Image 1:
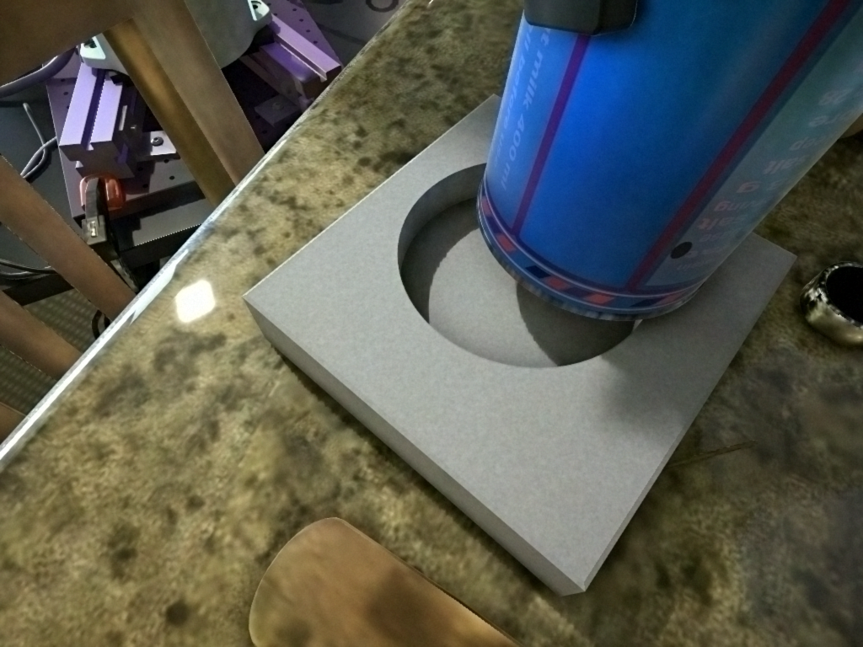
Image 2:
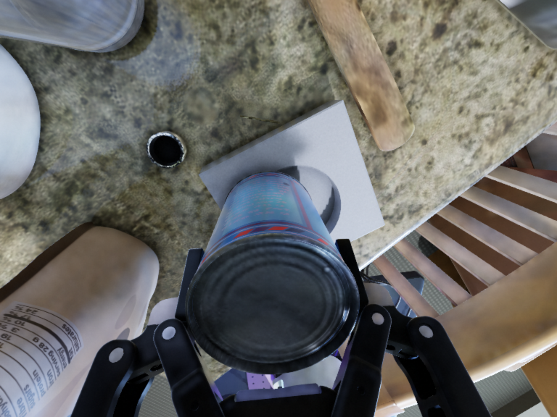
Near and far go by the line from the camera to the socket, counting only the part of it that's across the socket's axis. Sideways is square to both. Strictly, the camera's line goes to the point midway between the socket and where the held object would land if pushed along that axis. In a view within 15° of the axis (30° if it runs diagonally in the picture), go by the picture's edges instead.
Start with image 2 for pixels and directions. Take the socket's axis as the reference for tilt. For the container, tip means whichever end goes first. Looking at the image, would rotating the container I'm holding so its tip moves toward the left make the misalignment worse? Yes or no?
No

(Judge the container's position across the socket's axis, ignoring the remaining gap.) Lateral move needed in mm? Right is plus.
22.6 mm

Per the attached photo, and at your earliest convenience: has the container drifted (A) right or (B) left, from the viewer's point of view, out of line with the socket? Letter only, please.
B

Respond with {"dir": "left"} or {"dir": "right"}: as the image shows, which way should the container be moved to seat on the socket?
{"dir": "right"}

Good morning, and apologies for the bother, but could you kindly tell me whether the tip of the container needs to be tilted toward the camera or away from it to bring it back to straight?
Toward

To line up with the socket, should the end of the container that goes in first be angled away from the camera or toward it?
toward
